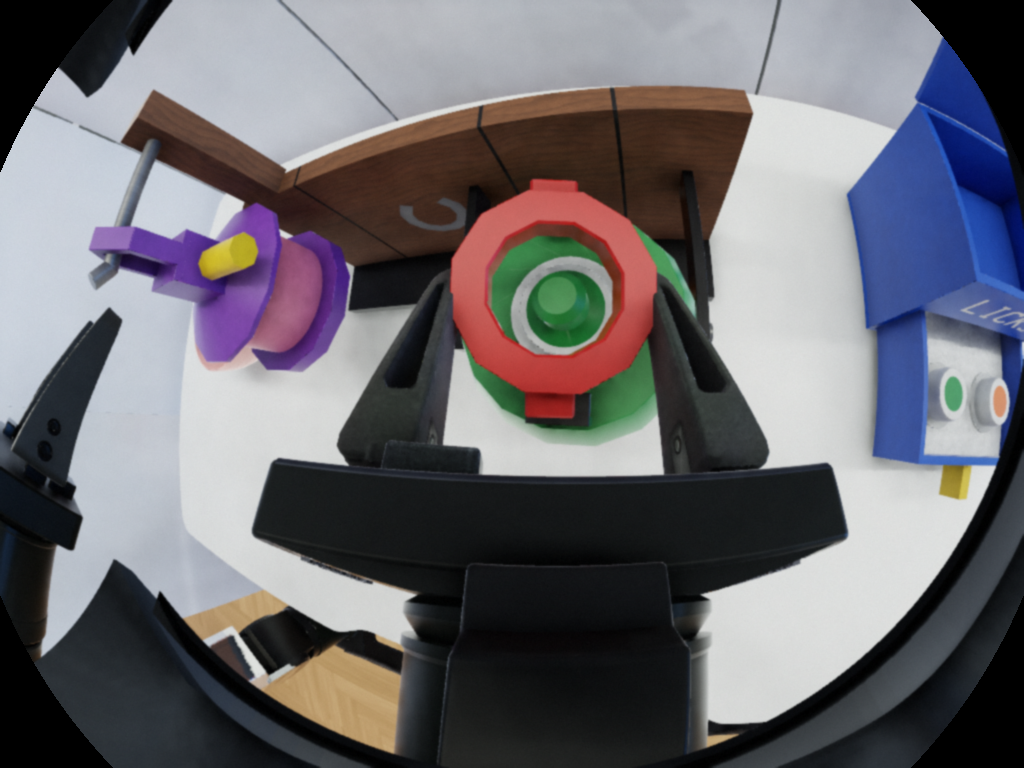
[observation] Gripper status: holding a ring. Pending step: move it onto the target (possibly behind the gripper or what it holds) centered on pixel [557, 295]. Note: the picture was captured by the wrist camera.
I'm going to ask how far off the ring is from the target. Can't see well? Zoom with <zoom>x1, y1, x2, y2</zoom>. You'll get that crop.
<zoom>330, 70, 720, 460</zoom>
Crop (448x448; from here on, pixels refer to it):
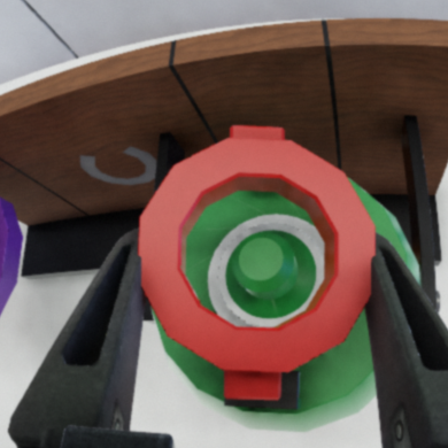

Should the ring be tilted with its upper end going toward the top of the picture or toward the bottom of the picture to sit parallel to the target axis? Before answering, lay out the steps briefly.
Lower end at [255, 257]
10 mm back along its center line: [258, 252]
If it were straight, that would be at [247, 246]
The difference has a component of 5.5 px toward the bottom of the picture
At about 3.57 px/mm, that's 5.5 / 3.57 = 1.5 mm
Its upper end leans asin(1.5 / 10) = 9° that way, so its lower end points toward the top of the picture
Answer: Up

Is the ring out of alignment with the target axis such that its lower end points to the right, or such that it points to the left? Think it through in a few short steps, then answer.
Lower end at [255, 257]
10 mm back along its center line: [258, 252]
If it were straight, that would be at [247, 246]
The difference has a component of 9.7 px to the right
At about 3.73 px/mm, that's 9.7 / 3.73 = 2.6 mm
Its upper end leans asin(2.6 / 10) = 15° that way, so its lower end points to the left
Answer: Left

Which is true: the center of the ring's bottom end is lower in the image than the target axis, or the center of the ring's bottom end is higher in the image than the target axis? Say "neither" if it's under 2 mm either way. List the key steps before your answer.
Lower end at [255, 257], target at [261, 258]
Gap along the axis ≈ 10.3 mm
Pushed straight on, it lands at [262, 267]
Its miss has a component of 9.5 px toward the bottom of the picture
Scale that way ≈ 3.08 px/mm
Offset = 9.5 / 3.08 = 3.1 mm
Answer: Lower

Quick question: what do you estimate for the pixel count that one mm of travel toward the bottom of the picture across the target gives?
3.1

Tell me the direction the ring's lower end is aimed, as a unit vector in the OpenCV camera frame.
[0.04, -0.08, 1.00]
